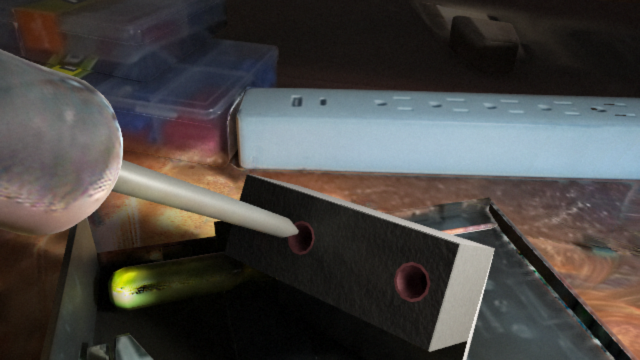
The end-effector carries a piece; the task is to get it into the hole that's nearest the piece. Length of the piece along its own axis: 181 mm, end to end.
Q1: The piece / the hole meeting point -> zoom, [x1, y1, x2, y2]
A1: [200, 180, 330, 310]
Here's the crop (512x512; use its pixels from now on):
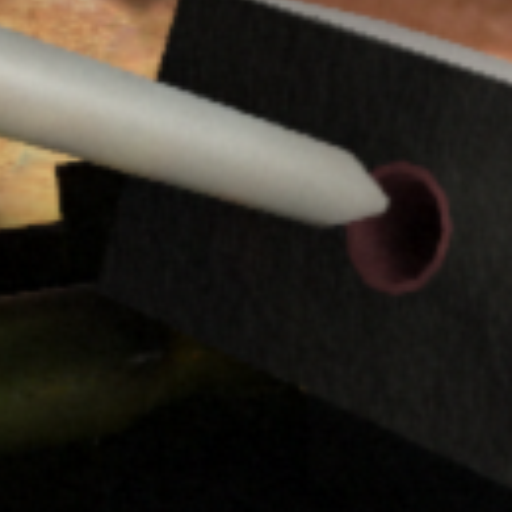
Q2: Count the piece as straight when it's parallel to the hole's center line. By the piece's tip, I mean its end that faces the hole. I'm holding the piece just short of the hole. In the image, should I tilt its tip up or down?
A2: Up
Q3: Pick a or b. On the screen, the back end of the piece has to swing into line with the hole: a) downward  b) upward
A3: a
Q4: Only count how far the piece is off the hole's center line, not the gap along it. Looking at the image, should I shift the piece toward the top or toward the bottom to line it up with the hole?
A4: Shift it toward the bottom of the image.
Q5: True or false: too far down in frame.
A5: False
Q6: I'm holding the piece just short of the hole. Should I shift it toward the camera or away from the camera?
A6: I should shift it away from the camera.
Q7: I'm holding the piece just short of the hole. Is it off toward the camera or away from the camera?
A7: It's off toward the camera.
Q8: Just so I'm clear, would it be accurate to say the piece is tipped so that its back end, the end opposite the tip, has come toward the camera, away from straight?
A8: Yes
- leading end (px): (377, 203)
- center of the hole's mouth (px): (397, 227)
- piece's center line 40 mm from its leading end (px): (62, 94)
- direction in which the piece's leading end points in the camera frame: [0.38, 0.23, 0.89]
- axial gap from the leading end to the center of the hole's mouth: 3.7 mm
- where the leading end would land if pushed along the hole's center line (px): (408, 206)
